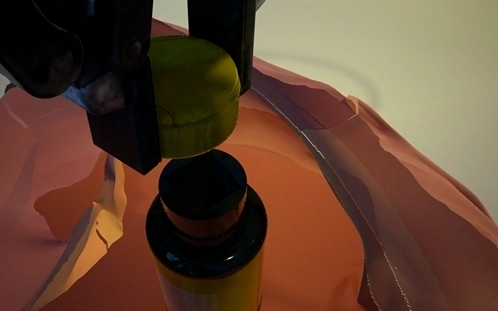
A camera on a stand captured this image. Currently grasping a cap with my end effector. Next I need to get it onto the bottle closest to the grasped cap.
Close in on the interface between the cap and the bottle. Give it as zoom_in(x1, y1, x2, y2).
zoom_in(60, 40, 290, 270)
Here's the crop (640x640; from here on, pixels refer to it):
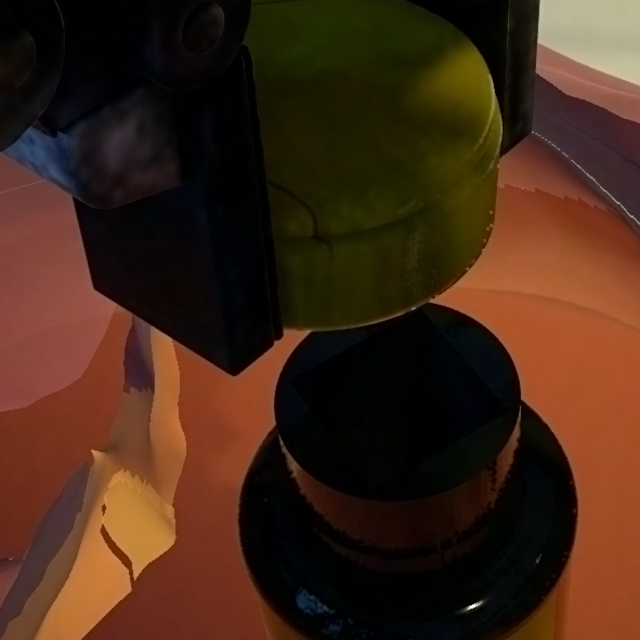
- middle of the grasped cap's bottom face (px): (321, 204)
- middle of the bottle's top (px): (397, 395)
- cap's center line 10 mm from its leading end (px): (315, 136)
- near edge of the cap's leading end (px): (334, 330)
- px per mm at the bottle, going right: 7.6
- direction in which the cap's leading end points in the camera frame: [-0.04, 0.69, 0.73]
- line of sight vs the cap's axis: 48°
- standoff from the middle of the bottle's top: 34.8 mm
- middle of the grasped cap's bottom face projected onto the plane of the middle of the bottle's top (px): (346, 382)
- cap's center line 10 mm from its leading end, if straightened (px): (312, 142)
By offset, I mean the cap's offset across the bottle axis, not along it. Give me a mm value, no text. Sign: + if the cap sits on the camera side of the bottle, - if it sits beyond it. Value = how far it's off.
-3.2
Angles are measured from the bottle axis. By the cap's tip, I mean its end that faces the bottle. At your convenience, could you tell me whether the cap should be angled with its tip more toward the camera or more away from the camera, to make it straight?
Away
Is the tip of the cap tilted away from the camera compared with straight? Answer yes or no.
no
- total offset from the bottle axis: 7.2 mm
